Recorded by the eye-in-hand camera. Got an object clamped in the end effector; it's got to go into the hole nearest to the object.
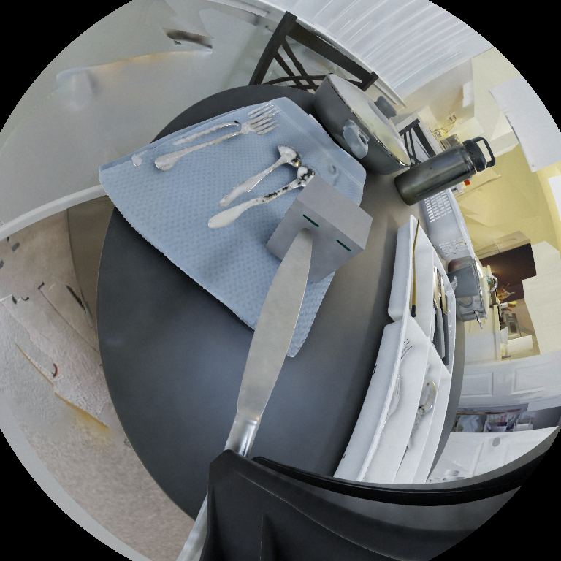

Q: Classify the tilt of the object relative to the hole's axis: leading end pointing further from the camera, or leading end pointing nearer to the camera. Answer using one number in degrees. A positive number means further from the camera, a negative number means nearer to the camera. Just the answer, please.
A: 9
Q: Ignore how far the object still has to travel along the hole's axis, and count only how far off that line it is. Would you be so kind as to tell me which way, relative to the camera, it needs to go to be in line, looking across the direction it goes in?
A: Toward the camera
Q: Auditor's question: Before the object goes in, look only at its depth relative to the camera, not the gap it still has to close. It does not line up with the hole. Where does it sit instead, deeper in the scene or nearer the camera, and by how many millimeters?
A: Deeper in the scene, 5 mm
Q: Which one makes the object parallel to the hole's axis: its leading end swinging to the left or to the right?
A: Right
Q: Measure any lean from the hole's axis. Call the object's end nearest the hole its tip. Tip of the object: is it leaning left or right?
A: Left.
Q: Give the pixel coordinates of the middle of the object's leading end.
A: (307, 229)
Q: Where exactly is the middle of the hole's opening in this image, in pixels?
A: (310, 220)
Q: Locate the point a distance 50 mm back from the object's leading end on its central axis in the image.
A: (289, 286)
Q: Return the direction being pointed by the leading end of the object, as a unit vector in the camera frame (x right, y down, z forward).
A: [0.26, -0.73, 0.63]
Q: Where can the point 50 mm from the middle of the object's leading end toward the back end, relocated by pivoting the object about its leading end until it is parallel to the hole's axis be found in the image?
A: (272, 286)
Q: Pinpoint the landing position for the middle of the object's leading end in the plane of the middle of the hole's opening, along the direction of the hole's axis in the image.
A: (308, 226)
